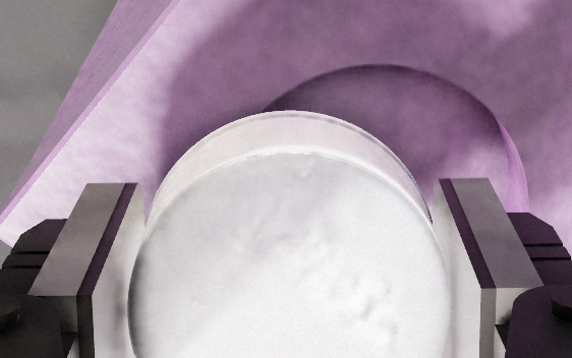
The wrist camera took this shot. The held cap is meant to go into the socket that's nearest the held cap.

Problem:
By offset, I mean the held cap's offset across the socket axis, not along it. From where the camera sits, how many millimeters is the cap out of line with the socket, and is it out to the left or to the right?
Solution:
13 mm, to the left

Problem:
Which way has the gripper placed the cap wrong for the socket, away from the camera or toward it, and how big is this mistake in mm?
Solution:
Away from the camera, 1 mm.

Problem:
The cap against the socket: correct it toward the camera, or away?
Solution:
toward the camera

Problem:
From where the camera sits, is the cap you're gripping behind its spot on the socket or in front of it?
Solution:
Behind

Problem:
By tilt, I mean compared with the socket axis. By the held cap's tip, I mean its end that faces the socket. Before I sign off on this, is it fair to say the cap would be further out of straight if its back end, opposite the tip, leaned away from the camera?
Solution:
No

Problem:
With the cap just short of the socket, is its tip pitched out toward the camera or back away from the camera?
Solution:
Back away from the camera
